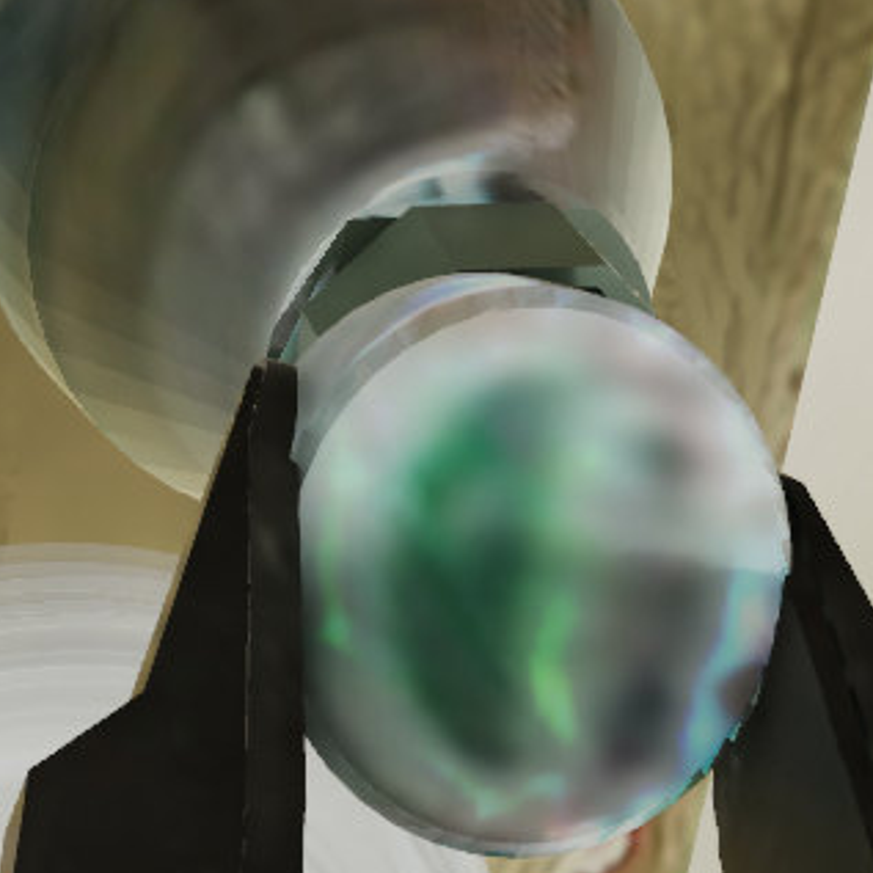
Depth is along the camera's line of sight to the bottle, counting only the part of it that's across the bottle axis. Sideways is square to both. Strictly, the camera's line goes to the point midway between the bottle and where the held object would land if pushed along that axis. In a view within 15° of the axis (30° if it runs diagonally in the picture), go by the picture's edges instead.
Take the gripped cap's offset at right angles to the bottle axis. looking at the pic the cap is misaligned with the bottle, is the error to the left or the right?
to the left
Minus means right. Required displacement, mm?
-4.8 mm
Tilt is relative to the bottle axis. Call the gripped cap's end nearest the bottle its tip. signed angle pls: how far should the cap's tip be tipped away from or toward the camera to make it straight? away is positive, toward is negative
-17.3°
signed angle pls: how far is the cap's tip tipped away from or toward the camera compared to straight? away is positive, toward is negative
+17.3°
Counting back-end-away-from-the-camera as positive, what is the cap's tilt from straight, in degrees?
-17.3 degrees
